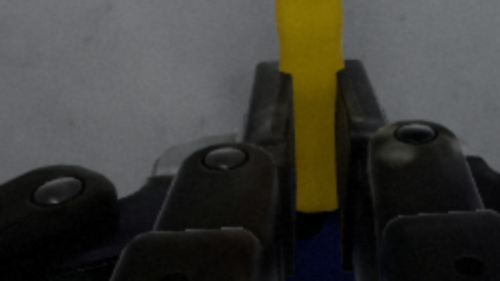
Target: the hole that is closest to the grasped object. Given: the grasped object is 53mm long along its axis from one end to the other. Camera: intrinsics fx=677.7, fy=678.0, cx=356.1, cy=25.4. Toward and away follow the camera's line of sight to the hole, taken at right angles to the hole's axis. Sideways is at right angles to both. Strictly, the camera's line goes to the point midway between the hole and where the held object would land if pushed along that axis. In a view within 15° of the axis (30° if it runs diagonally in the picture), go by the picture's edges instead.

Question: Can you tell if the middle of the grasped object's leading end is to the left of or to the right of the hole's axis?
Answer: Right

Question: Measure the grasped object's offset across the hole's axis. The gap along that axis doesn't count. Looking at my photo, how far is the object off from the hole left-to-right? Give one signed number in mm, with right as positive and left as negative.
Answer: +6 mm

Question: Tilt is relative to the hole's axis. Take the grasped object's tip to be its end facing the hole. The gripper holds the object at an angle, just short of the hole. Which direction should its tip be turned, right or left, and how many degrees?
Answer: Right, 17 degrees

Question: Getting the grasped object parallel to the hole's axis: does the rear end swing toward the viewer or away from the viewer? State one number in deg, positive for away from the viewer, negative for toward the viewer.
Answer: -8

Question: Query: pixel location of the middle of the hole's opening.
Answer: (288, 214)

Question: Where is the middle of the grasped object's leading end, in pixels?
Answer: (318, 201)

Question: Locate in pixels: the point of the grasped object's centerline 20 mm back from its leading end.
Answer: (313, 105)

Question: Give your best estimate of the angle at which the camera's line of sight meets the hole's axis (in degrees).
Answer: 48

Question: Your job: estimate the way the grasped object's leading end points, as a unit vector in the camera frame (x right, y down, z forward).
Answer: [0.03, 0.95, 0.30]

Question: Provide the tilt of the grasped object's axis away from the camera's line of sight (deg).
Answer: 58

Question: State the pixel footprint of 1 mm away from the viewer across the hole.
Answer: 3.5

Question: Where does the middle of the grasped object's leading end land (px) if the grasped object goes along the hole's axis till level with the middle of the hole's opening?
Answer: (320, 207)
